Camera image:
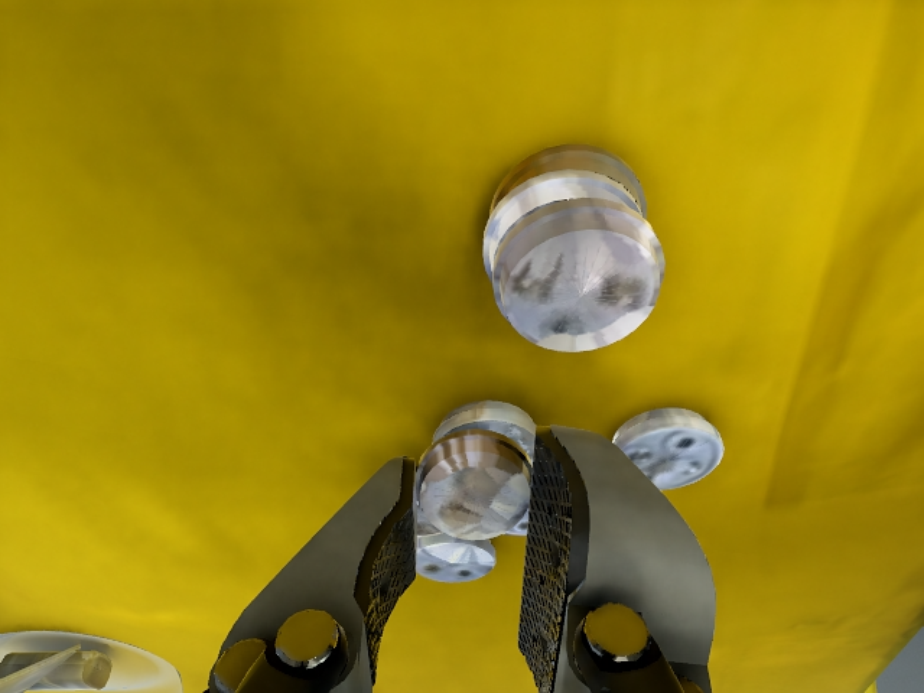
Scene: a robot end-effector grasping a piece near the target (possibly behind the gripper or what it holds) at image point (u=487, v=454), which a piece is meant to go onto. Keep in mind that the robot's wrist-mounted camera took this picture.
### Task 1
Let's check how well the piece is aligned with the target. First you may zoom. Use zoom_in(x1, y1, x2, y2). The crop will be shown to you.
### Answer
zoom_in(390, 320, 610, 540)
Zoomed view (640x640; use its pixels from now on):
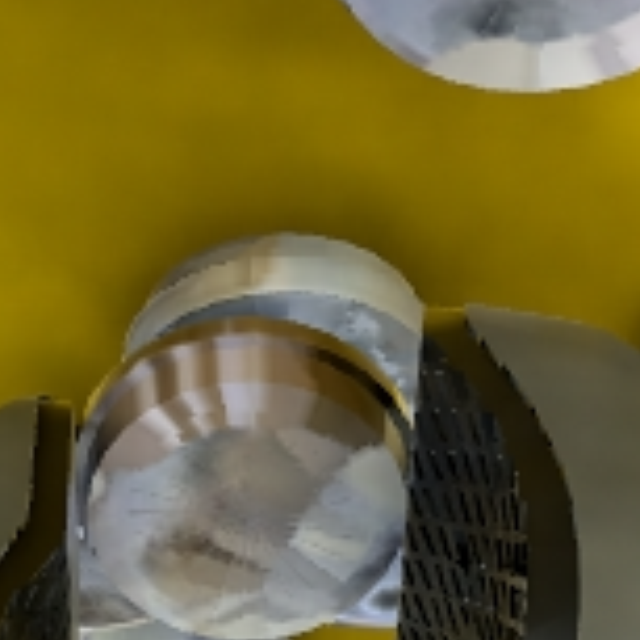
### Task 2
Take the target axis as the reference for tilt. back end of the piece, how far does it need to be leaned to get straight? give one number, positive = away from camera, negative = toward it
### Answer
+19°
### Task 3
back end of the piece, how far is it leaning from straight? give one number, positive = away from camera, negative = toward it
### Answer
-19°
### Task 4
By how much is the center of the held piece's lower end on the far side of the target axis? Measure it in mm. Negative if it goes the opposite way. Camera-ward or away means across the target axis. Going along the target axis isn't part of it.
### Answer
-3.0
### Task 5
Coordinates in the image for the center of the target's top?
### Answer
(283, 390)
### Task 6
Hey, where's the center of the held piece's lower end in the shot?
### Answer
(245, 459)
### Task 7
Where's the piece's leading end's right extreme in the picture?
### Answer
(417, 454)
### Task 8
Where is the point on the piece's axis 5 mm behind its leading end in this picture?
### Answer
(247, 502)
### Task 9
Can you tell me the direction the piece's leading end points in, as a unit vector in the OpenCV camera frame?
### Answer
[-0.01, -0.41, 0.91]
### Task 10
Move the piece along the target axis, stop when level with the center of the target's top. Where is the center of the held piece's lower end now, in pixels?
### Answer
(243, 369)
